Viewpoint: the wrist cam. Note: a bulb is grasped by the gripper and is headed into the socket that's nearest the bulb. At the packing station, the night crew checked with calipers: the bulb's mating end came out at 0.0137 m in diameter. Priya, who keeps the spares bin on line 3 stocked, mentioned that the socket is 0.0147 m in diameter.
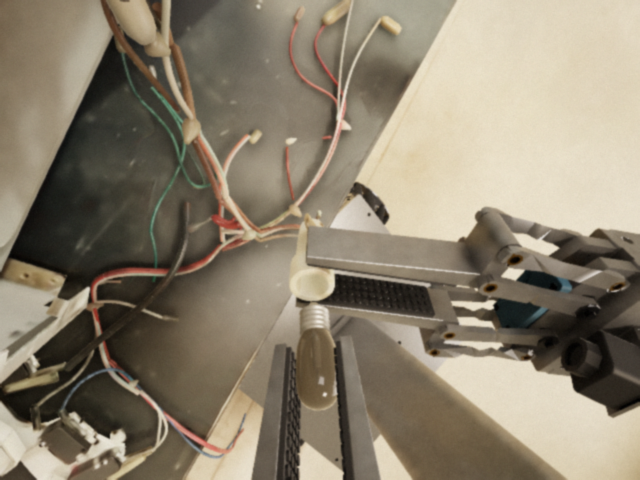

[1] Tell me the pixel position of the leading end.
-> (313, 303)
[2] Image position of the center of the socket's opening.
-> (311, 286)
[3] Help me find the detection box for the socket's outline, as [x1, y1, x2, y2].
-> [295, 274, 328, 297]
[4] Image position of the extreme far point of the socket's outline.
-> (311, 297)
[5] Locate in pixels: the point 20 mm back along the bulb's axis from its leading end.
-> (315, 343)
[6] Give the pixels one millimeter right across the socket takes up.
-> 2.1
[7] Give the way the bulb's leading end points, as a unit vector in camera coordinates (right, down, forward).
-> [-0.07, -0.71, 0.70]
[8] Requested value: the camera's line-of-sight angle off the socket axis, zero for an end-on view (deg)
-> 45.3
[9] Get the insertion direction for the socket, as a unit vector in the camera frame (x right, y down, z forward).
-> [-0.02, -0.60, 0.80]
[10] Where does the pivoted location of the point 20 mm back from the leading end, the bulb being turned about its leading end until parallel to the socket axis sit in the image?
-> (313, 340)
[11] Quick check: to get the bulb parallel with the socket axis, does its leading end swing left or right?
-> right
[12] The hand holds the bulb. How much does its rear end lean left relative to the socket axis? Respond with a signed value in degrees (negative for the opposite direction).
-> -2.8
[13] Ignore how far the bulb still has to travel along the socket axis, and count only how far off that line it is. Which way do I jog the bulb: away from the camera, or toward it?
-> toward
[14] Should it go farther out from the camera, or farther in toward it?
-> Farther in toward the camera, 8 mm.
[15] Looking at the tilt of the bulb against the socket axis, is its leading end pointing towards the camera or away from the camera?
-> towards
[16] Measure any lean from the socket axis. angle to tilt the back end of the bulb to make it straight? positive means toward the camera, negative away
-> +8.7°
